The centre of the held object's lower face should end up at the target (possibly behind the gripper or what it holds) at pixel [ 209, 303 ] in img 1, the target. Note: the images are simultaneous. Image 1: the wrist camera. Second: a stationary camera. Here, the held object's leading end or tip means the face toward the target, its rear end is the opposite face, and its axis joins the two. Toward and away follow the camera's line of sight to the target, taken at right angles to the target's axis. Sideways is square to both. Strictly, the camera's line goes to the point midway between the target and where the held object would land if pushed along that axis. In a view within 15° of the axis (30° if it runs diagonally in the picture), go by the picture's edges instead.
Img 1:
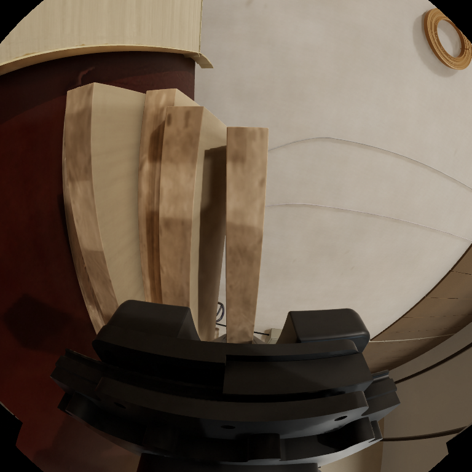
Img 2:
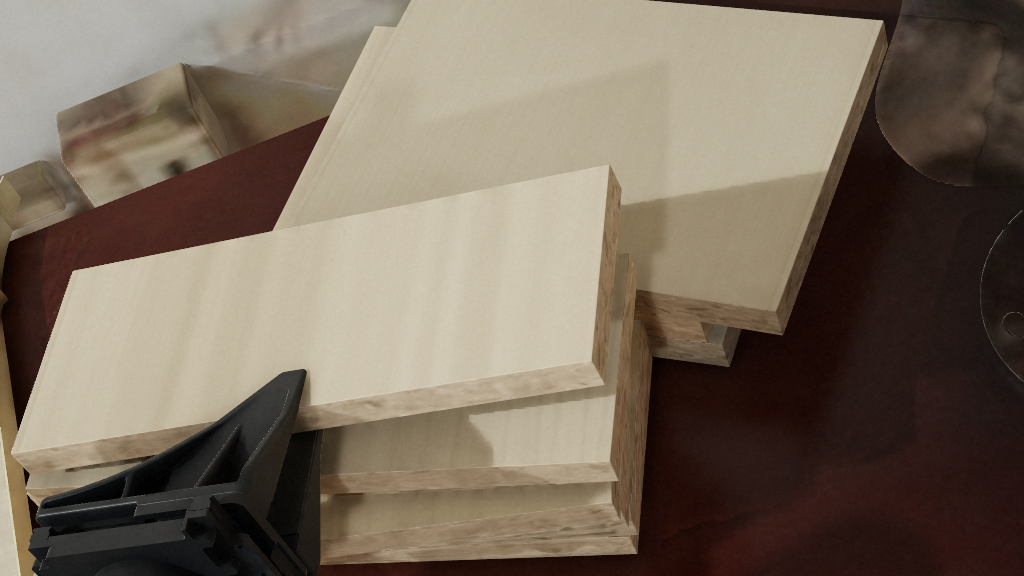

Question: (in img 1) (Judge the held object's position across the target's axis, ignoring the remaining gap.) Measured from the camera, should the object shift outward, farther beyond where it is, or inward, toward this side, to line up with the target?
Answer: Inward

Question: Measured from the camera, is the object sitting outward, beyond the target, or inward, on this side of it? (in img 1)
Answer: Outward

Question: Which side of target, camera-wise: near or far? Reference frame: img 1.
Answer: Far.

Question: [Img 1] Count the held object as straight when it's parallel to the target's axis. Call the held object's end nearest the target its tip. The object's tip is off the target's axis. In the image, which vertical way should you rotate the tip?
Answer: Up
